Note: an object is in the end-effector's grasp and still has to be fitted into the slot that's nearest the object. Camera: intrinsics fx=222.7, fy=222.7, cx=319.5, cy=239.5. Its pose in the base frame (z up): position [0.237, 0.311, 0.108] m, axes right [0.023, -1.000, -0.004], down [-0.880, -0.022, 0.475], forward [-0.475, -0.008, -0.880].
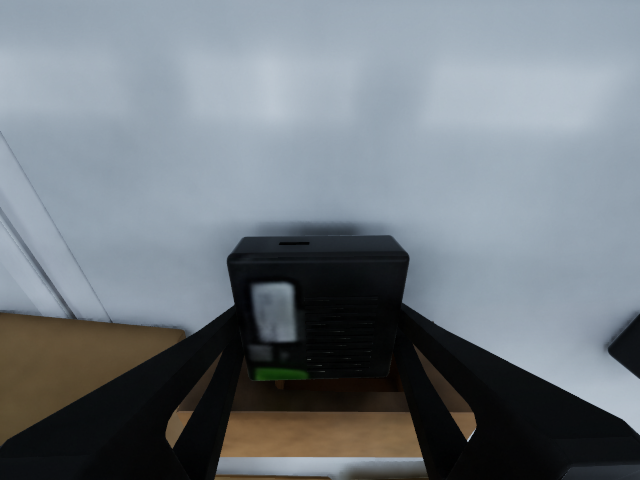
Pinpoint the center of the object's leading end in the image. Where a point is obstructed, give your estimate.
(318, 362)

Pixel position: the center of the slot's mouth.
(346, 364)

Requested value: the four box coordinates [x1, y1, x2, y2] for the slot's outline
[273, 341, 425, 392]

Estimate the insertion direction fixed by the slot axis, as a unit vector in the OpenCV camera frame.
[-0.02, 0.88, 0.48]

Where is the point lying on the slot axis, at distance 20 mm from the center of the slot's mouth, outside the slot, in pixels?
(349, 340)

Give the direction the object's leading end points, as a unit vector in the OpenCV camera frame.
[0.00, 0.92, 0.40]

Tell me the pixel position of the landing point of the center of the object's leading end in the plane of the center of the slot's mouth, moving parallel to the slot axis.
(318, 366)

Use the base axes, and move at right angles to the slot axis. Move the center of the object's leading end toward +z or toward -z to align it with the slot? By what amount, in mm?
-z, 1.7 mm

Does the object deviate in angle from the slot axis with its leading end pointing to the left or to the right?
Right

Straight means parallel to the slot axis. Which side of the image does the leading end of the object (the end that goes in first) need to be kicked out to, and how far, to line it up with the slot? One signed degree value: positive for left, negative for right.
2°

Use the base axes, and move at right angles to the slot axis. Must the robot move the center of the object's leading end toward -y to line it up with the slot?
Yes

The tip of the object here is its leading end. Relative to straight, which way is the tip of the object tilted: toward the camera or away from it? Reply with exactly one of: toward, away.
toward

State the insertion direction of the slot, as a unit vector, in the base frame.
[-1.00, 0.00, 0.00]

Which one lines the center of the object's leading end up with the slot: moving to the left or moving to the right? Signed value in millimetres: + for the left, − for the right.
-15.2

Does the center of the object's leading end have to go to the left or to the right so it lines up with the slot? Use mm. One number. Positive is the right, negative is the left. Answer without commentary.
15.2

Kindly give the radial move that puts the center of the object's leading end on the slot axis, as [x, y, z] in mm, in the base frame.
[0.0, -15.5, -1.7]

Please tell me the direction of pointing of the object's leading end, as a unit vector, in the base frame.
[-1.00, -0.02, 0.08]

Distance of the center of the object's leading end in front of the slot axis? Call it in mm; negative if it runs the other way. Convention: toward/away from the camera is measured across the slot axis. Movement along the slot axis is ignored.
3.6
